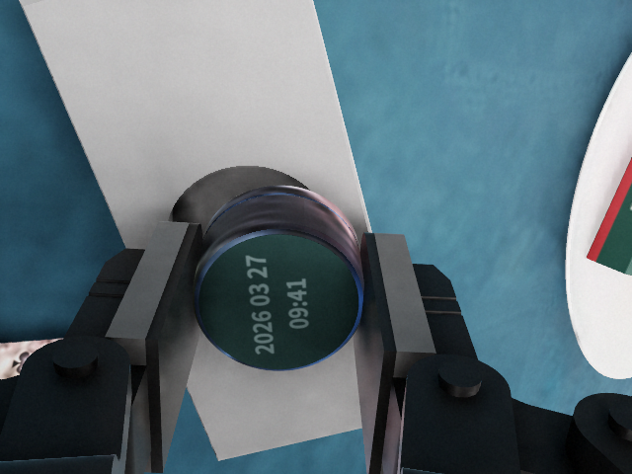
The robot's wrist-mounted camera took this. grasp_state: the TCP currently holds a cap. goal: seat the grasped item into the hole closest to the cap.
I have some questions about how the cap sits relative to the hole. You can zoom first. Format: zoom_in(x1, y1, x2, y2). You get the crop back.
zoom_in(50, 94, 430, 474)
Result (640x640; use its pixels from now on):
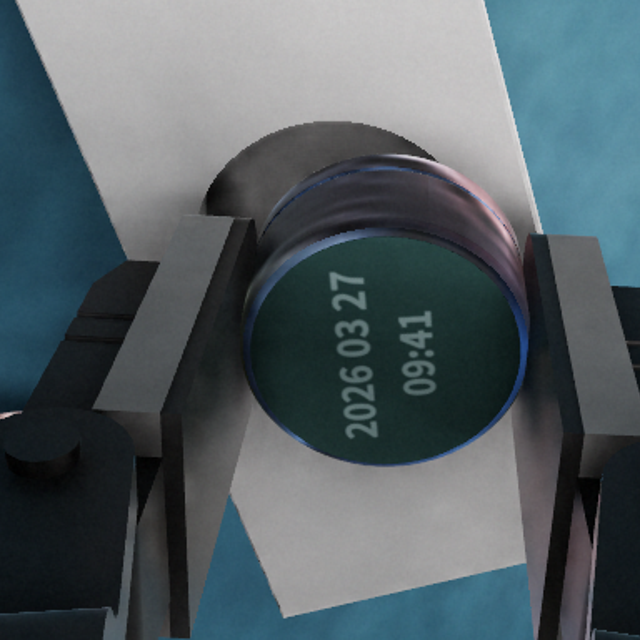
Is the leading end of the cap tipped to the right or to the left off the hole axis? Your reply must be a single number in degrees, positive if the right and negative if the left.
+1
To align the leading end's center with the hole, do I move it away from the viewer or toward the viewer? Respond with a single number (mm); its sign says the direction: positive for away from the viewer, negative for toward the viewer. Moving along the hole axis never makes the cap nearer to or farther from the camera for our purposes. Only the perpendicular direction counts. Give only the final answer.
-1.6
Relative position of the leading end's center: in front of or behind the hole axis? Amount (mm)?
behind, 1.6 mm
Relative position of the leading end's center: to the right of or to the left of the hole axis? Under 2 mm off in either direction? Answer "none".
right
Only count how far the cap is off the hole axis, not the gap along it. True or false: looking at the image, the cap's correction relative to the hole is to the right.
False
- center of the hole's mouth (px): (336, 251)
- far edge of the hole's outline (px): (333, 368)
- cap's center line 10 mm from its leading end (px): (386, 325)
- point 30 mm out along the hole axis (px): (323, 413)
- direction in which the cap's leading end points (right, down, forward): [-0.03, -0.47, 0.88]
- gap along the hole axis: 2.1 mm
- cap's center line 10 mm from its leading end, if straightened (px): (387, 324)
